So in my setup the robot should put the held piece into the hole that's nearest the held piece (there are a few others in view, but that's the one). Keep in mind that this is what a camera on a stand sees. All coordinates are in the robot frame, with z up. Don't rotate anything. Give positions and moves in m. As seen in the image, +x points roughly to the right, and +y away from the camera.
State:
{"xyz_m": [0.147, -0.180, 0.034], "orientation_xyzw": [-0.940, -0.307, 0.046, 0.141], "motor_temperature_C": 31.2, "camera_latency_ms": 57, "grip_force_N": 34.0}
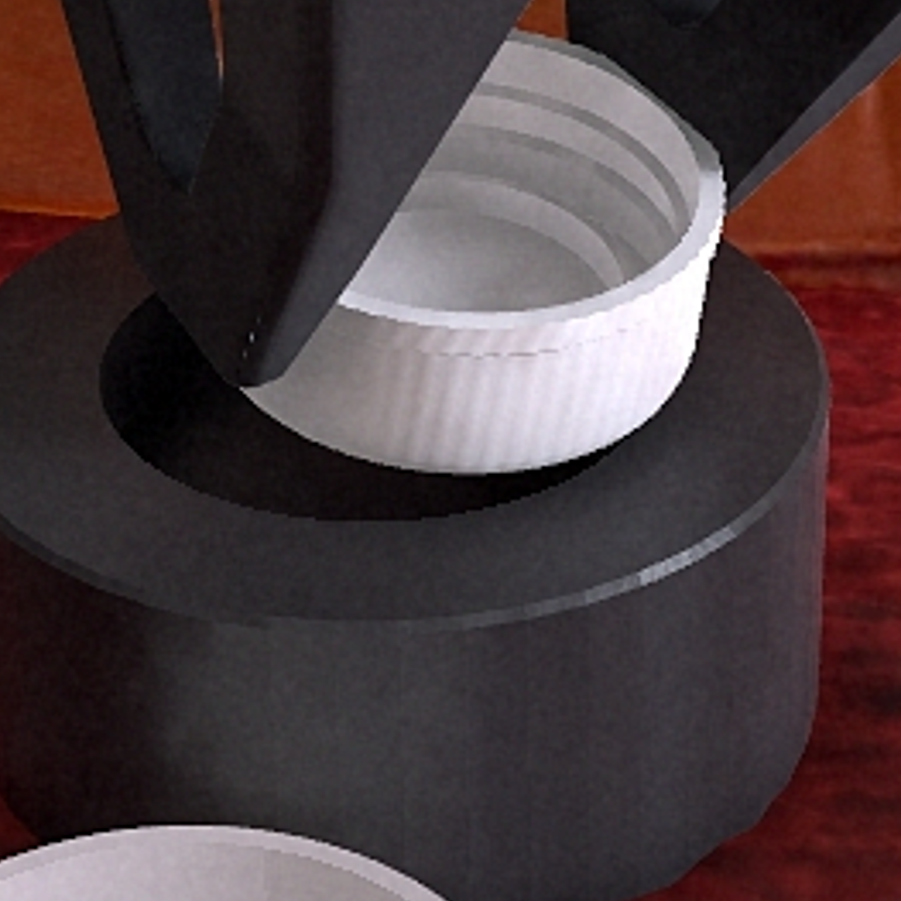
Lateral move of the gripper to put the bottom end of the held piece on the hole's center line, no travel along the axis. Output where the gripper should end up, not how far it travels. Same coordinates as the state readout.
[0.142, -0.180, 0.034]
